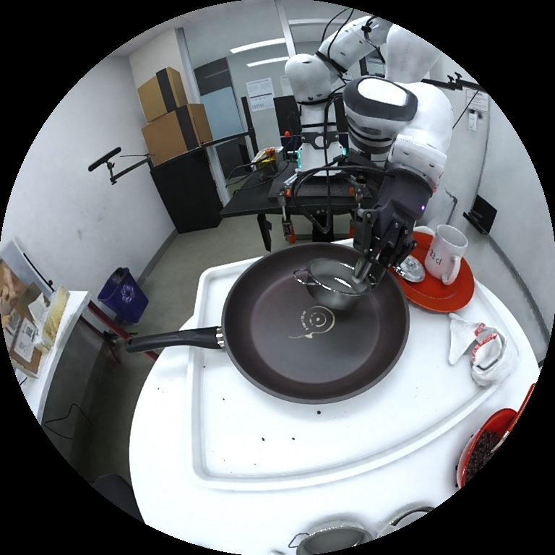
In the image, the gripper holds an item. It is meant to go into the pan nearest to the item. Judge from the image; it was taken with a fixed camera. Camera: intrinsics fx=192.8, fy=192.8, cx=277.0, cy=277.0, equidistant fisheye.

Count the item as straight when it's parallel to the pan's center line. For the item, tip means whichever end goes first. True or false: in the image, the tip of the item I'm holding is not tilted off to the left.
False
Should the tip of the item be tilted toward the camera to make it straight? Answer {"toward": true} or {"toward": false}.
{"toward": false}
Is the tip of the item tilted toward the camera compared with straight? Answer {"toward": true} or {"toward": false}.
{"toward": true}
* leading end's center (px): (332, 292)
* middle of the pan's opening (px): (315, 301)
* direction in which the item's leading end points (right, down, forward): [-0.15, 0.84, 0.52]
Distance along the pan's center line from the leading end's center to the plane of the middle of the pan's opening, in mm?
Unclear from this far: probably 4 to 36 mm. A closer look would help.
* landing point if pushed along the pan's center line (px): (332, 301)
